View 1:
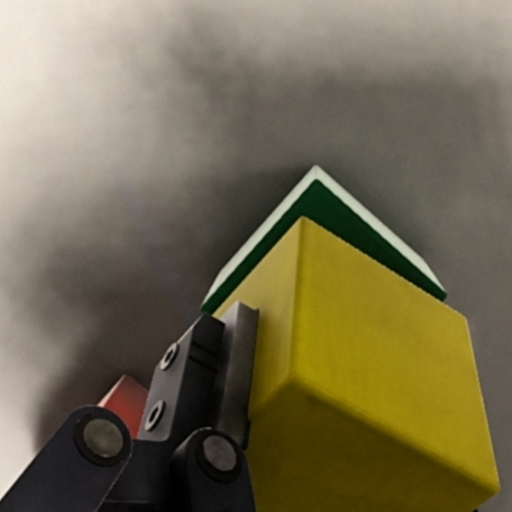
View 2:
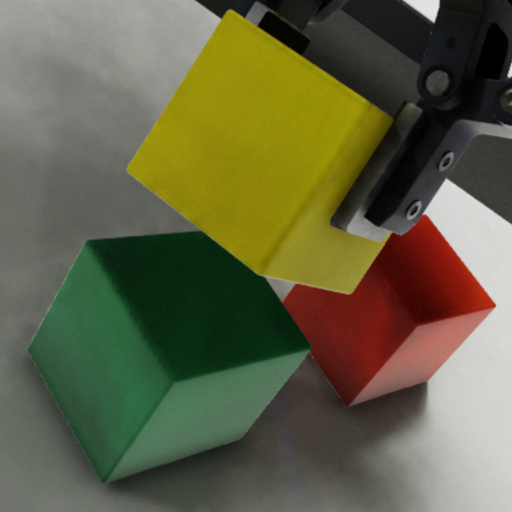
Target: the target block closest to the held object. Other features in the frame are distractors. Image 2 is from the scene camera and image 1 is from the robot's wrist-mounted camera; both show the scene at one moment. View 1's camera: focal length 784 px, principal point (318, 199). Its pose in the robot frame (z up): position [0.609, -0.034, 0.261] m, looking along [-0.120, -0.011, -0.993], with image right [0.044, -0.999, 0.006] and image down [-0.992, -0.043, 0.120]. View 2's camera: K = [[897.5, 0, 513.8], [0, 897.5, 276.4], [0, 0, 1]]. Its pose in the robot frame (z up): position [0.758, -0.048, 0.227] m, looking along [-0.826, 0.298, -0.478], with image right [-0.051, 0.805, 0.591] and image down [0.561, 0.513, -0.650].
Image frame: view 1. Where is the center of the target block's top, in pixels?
(323, 303)
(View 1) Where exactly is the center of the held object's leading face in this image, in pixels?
(324, 330)
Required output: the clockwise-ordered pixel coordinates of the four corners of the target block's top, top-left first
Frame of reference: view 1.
(315, 176), (450, 295), (330, 425), (196, 310)
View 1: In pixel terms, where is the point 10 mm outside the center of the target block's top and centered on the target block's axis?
(323, 312)
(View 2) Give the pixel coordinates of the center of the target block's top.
(205, 295)
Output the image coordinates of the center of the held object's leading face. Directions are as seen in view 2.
(245, 237)
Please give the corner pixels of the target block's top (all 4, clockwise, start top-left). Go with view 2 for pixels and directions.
(84, 238), (232, 226), (315, 347), (172, 382)
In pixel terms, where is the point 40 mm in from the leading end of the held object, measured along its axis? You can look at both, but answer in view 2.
(325, 114)
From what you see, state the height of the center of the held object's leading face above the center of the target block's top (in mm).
24.6 mm
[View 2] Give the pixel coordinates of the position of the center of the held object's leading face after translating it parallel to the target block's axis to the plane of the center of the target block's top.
(206, 295)
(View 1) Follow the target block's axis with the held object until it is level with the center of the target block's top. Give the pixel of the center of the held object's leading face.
(323, 304)
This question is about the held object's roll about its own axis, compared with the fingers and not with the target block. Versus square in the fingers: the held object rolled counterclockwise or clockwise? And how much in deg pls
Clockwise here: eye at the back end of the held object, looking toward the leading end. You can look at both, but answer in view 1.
0°
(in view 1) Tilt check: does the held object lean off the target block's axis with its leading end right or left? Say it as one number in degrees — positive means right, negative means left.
1
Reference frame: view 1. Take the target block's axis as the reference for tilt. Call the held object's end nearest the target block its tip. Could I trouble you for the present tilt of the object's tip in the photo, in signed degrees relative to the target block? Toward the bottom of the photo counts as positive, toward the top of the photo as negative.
-26°
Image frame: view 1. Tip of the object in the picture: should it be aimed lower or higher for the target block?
lower
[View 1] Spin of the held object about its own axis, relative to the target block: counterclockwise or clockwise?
counterclockwise
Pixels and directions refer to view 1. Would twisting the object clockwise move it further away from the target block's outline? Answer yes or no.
No
